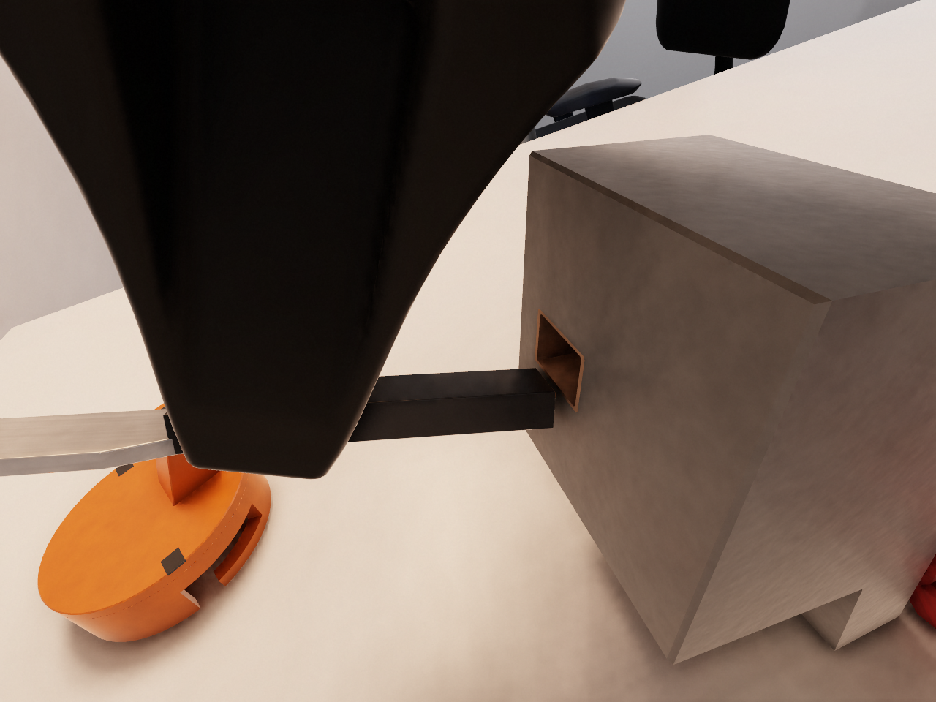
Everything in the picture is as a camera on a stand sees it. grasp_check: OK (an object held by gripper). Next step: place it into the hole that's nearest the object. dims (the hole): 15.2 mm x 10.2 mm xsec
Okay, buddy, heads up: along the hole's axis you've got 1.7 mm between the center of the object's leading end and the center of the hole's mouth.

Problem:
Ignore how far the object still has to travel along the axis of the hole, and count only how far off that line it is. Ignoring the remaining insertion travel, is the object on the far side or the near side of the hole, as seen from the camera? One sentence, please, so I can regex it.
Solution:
It is on the far side.
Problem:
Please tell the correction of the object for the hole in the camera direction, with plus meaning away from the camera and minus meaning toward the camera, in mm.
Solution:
-5 mm
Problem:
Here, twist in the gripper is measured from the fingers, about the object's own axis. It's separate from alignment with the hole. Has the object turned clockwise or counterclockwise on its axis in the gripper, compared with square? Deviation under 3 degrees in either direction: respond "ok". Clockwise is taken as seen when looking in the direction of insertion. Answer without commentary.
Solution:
Counterclockwise
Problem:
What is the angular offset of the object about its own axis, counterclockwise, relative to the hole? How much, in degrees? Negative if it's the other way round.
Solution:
15
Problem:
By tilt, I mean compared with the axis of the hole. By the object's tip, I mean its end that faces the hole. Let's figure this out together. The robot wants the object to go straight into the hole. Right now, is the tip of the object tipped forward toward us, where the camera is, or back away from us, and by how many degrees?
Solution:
Forward toward us, 6 degrees.
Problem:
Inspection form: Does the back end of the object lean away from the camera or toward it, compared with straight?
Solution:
The back end leans 6° away from the camera.
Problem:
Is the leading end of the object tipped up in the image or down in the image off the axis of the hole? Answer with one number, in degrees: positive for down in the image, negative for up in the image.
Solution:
9
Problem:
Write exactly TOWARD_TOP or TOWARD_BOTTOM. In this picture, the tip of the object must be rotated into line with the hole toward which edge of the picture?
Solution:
TOWARD_TOP
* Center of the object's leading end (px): (544, 396)
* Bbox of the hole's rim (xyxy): [536, 312, 581, 407]
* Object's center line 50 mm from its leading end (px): (257, 414)
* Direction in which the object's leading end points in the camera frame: [0.99, -0.05, 0.14]
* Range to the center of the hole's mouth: 8.9 cm
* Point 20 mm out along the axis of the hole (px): (446, 381)
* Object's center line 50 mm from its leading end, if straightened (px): (254, 462)
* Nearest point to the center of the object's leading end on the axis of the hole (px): (548, 360)
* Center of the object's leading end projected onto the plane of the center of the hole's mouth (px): (553, 394)
